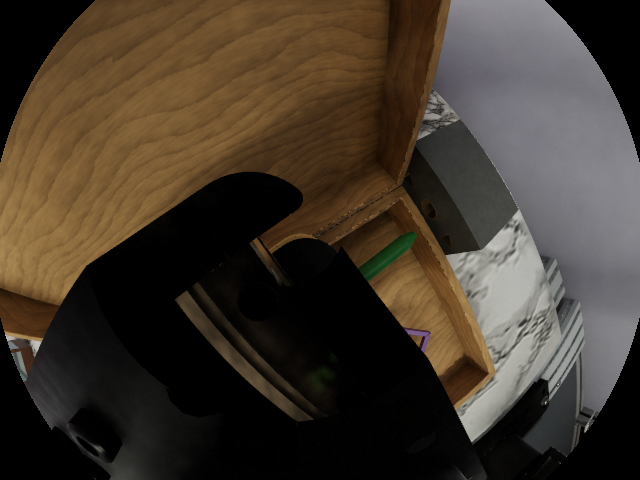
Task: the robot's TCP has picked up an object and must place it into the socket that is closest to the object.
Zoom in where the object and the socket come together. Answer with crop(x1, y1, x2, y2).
crop(360, 180, 460, 280)
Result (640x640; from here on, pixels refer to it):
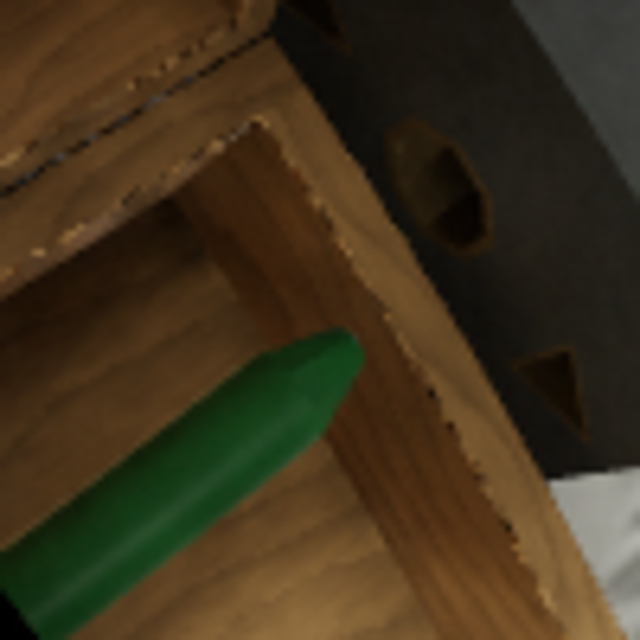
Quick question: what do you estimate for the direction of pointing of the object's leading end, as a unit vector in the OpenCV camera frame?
[0.81, -0.57, 0.09]
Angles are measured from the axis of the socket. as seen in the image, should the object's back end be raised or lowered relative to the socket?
it should be raised.
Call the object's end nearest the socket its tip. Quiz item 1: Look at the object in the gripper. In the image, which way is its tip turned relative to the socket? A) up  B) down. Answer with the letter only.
A
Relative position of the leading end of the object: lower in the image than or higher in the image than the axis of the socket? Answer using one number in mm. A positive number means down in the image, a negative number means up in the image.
6.3
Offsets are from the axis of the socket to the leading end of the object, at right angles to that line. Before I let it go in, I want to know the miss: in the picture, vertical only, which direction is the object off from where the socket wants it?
Down
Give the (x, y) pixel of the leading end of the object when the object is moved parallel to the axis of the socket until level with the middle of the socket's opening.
x=471, y=253
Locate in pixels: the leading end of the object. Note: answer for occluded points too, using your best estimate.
x=349, y=344
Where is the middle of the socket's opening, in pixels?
x=438, y=189
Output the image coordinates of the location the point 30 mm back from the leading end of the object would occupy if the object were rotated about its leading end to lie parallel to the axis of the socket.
x=70, y=539
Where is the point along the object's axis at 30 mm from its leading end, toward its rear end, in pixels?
x=80, y=557
